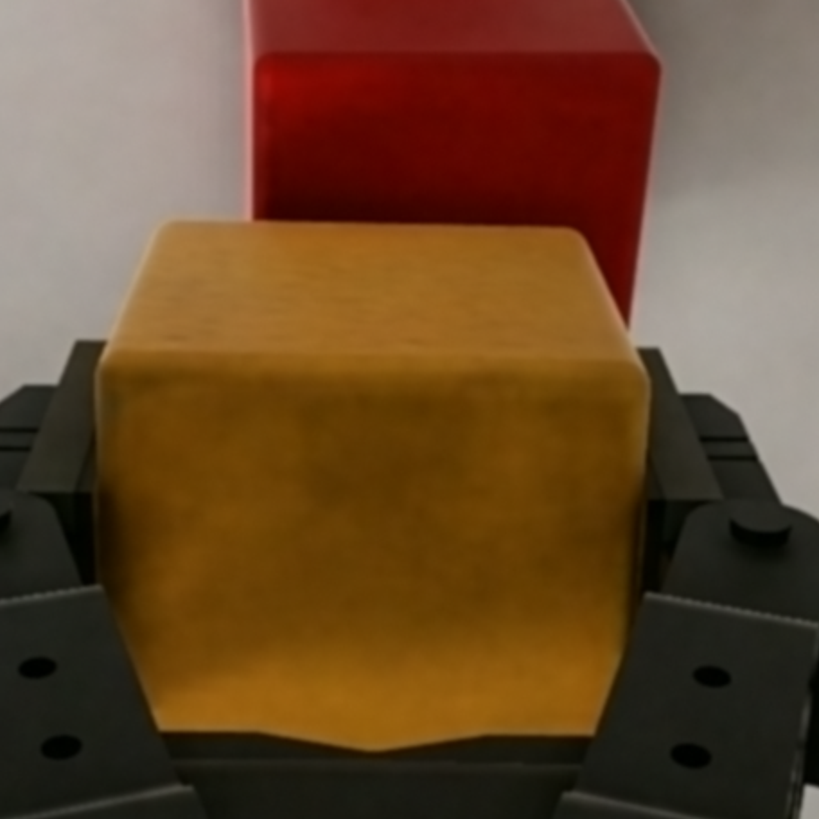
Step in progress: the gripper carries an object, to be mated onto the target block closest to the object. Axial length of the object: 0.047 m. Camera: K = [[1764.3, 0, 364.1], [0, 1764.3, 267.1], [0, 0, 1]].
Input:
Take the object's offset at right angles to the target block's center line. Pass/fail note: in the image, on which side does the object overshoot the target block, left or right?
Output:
Left
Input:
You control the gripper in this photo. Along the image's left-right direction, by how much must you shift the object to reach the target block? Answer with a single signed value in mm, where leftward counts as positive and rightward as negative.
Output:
-13 mm
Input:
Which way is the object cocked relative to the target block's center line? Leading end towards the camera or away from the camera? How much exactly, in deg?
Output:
away, 14.0°
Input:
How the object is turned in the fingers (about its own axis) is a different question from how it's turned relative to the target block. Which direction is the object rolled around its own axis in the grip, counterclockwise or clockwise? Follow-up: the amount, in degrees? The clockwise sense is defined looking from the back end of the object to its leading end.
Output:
clockwise, 0.4°
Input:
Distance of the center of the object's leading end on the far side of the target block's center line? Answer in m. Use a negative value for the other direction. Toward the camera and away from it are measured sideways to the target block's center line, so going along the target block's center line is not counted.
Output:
0.011
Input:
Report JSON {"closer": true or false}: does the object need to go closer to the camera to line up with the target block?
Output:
{"closer": true}
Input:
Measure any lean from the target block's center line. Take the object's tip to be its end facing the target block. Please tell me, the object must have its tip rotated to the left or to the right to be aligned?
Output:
To the left.
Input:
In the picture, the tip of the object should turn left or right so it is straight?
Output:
left
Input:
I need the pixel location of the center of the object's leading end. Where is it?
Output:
(365, 421)
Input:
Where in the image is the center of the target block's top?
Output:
(450, 246)
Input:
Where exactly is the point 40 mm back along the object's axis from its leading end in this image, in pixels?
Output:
(367, 581)
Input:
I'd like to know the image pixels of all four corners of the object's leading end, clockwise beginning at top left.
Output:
(155, 216), (583, 225), (560, 612), (160, 604)
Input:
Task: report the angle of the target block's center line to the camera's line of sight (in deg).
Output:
30.2°
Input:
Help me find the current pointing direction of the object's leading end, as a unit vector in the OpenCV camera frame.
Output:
[0.00, -0.28, 0.96]
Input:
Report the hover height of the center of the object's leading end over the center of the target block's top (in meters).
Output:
0.017 m
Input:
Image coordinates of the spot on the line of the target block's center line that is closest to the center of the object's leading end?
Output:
(469, 320)
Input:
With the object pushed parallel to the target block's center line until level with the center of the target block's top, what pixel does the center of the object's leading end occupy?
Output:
(354, 342)
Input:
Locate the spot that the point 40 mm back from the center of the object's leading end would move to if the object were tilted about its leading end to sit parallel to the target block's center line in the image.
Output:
(400, 666)
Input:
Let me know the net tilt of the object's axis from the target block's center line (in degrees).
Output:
14.2°
